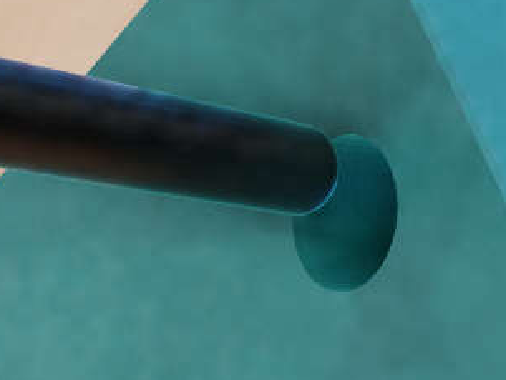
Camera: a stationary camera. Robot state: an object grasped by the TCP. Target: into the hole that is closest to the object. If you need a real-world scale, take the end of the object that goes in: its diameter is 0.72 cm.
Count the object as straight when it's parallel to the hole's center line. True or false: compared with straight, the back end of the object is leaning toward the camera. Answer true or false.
true

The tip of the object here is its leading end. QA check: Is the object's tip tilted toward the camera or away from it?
The tip is tilted 2° away from the camera.

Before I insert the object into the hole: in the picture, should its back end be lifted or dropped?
Dropped

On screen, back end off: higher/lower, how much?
Higher, 3°

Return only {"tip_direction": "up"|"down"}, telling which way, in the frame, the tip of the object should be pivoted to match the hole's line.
{"tip_direction": "up"}

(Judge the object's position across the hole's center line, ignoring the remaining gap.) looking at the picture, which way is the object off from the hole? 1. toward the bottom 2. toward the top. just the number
2

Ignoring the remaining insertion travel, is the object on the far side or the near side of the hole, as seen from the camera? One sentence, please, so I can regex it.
It is on the far side.

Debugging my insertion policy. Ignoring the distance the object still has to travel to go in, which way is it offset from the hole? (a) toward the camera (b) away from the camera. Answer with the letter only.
b

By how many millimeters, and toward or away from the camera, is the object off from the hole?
1.0 mm away from the camera.
